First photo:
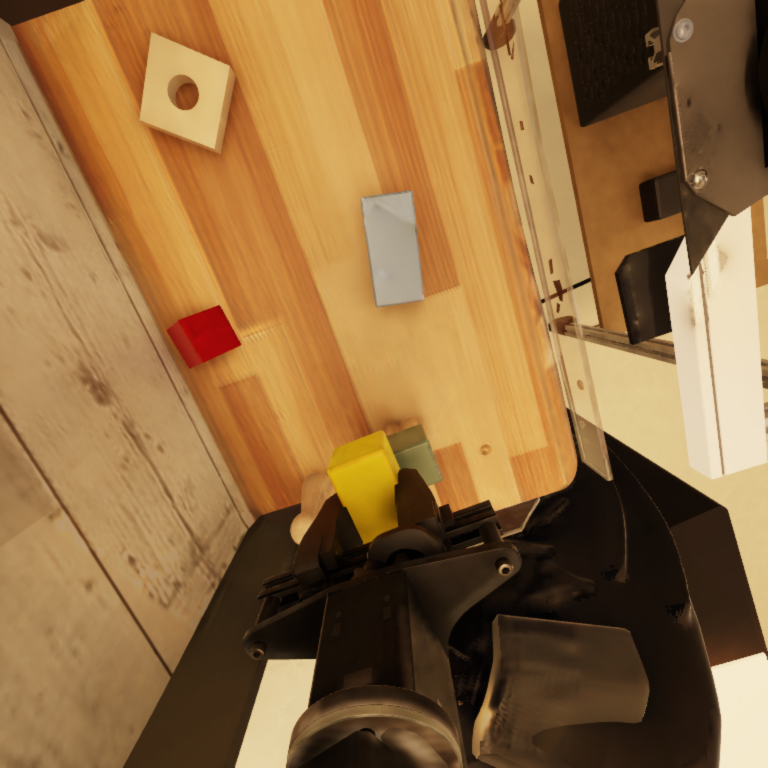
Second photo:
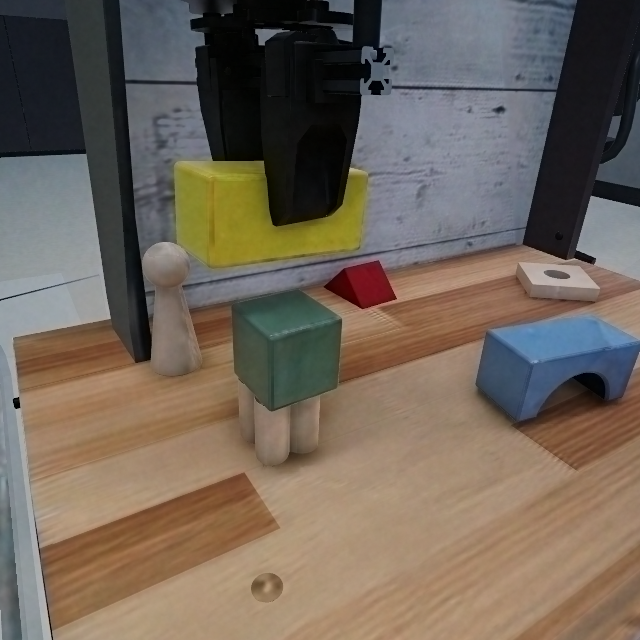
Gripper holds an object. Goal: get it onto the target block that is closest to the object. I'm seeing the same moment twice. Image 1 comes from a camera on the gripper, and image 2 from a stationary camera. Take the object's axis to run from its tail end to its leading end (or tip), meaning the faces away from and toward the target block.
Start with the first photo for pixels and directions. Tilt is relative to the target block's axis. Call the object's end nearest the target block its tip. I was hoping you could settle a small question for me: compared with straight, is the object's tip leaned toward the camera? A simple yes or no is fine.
No

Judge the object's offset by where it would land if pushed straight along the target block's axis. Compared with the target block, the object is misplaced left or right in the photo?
Left

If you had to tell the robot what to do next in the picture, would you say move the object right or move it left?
I'd say move it right.

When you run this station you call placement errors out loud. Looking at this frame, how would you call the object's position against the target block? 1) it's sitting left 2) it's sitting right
1
